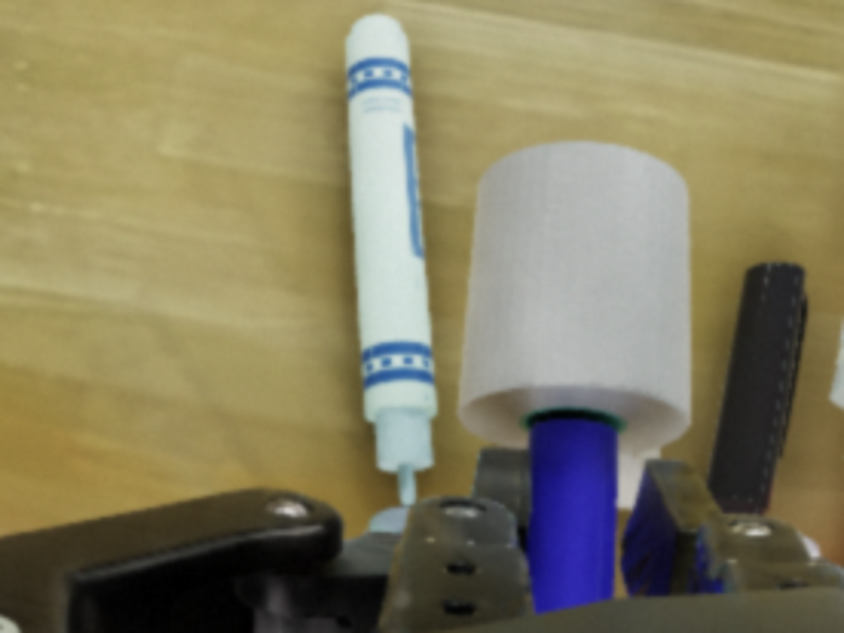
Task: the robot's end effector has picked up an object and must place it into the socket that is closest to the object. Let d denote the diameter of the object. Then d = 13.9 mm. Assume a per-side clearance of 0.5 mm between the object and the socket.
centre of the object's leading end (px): (573, 432)
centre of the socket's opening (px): (573, 424)
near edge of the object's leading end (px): (574, 418)
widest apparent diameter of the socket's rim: 95 px
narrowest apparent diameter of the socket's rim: 29 px
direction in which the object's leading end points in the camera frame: [0.07, -0.81, 0.58]
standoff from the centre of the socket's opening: 2.4 mm
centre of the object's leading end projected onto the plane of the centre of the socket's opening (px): (574, 417)
